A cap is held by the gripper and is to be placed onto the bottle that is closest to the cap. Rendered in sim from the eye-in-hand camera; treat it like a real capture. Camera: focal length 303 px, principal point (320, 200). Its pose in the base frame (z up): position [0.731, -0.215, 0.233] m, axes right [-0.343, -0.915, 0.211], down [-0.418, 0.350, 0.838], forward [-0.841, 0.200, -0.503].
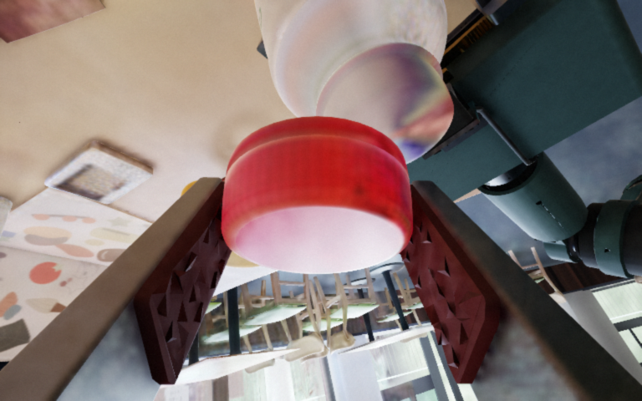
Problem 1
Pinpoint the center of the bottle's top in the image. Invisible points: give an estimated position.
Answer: (392, 135)
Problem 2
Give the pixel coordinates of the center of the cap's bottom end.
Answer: (317, 180)
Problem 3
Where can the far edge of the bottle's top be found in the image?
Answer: (397, 168)
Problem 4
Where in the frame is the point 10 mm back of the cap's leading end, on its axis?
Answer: (317, 217)
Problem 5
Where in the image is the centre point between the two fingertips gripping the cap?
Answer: (316, 212)
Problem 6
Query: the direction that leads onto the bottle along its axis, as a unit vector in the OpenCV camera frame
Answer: [-0.21, -0.84, 0.50]
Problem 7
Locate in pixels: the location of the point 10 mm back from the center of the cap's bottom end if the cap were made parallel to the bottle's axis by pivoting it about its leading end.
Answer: (326, 216)
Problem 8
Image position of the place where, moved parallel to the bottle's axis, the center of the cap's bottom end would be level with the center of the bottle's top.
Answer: (305, 135)
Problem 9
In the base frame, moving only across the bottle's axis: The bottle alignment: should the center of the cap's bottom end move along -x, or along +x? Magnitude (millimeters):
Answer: 14 mm -x
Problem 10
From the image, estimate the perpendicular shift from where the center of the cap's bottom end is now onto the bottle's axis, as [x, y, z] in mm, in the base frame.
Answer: [-14.4, -21.4, 0.0]
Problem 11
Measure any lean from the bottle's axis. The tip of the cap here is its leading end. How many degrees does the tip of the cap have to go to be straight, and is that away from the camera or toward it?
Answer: 4°, toward the camera
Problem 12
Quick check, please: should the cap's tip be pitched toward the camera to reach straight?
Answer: Yes
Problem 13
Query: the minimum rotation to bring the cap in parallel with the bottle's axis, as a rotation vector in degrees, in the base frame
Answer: [11, -4, 0]
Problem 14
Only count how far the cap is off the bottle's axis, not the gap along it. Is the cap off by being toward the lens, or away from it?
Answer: Toward the lens, 13 mm.
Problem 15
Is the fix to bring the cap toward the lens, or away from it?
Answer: Away from the lens, 13 mm.
